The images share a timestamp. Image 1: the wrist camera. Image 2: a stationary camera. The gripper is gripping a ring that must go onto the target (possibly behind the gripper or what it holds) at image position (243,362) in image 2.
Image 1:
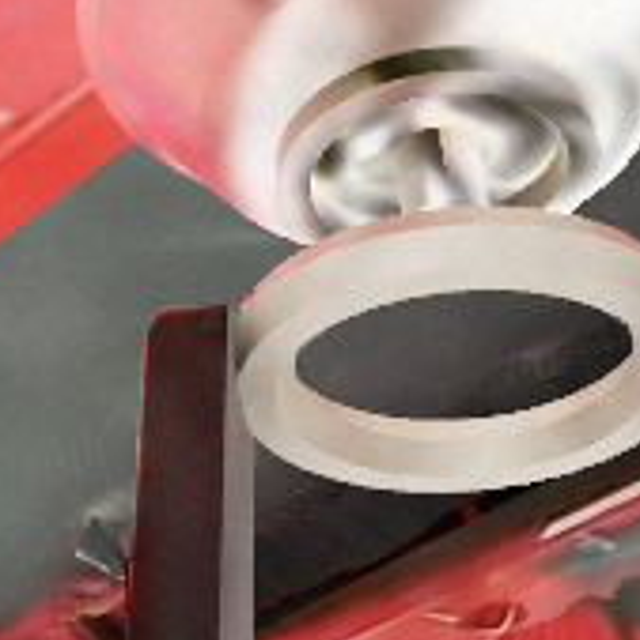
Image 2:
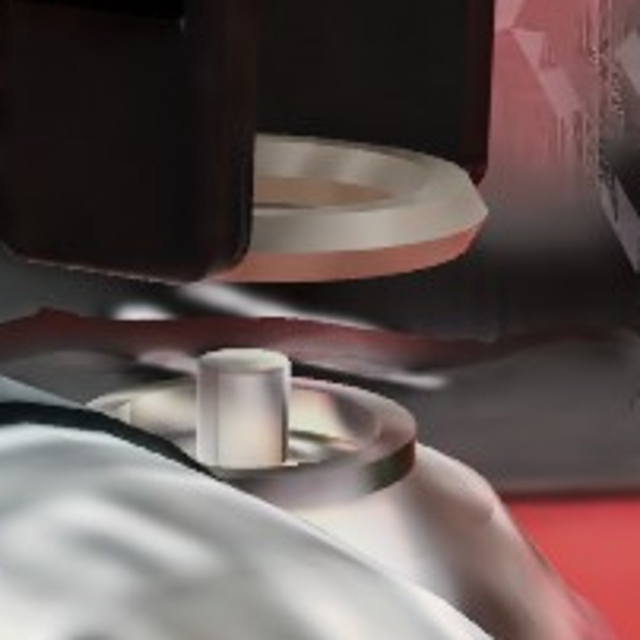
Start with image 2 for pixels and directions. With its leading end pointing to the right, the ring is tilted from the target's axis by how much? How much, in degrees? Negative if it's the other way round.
-1

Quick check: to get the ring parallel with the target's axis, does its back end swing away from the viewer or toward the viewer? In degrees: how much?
toward, 4°

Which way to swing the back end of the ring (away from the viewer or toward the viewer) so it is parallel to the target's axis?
toward

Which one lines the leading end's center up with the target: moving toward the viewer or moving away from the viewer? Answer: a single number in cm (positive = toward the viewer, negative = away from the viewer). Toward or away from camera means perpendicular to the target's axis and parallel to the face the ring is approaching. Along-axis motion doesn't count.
0.0

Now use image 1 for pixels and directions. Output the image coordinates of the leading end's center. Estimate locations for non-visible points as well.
(462, 333)

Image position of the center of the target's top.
(449, 227)

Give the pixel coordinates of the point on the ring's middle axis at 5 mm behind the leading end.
(466, 385)

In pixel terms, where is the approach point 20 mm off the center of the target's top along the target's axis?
(482, 424)

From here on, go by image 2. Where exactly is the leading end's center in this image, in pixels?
(245, 237)

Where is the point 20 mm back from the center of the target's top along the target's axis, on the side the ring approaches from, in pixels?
(244, 136)

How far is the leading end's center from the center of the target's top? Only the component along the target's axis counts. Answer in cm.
1.1 cm

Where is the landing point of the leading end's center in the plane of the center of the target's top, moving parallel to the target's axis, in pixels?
(245, 360)

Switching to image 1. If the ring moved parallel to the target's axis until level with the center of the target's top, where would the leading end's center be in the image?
(444, 228)
